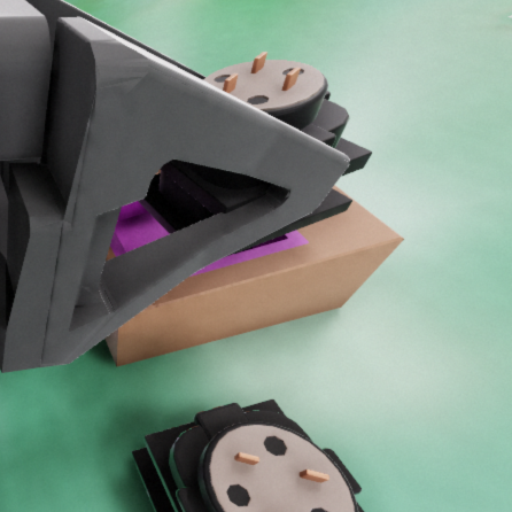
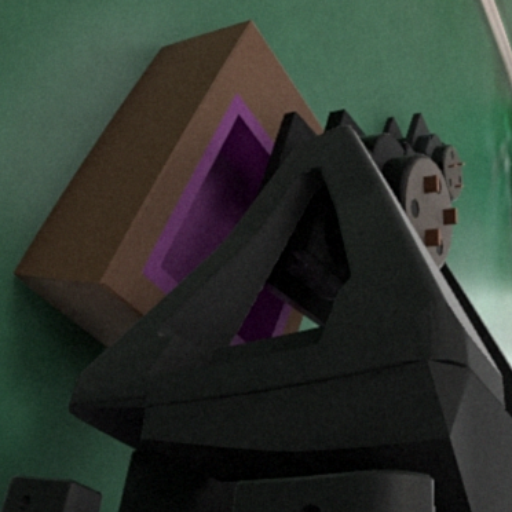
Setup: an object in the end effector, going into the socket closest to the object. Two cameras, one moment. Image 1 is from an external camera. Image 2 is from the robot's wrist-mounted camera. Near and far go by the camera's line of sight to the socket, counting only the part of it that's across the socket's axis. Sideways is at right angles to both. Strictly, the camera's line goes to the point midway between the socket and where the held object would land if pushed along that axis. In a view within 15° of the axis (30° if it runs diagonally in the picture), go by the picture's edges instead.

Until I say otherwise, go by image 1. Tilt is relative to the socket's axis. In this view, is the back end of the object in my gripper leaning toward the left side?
Yes
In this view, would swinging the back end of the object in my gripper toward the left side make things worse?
Yes
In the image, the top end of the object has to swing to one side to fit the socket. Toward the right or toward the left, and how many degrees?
Toward the right, 2°
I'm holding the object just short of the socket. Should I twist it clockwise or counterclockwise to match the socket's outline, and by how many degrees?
Clockwise, 6 degrees.
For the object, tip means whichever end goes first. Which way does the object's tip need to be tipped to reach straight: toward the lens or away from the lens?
Away from the lens, by 3°.
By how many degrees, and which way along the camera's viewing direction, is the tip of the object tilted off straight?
3° toward the camera
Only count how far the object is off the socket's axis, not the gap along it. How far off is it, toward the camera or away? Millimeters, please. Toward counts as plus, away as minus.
+0.7 mm
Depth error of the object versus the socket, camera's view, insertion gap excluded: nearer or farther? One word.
nearer
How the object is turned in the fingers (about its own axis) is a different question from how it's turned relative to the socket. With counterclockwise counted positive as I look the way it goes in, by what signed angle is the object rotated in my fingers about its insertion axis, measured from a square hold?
6°
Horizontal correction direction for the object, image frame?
left
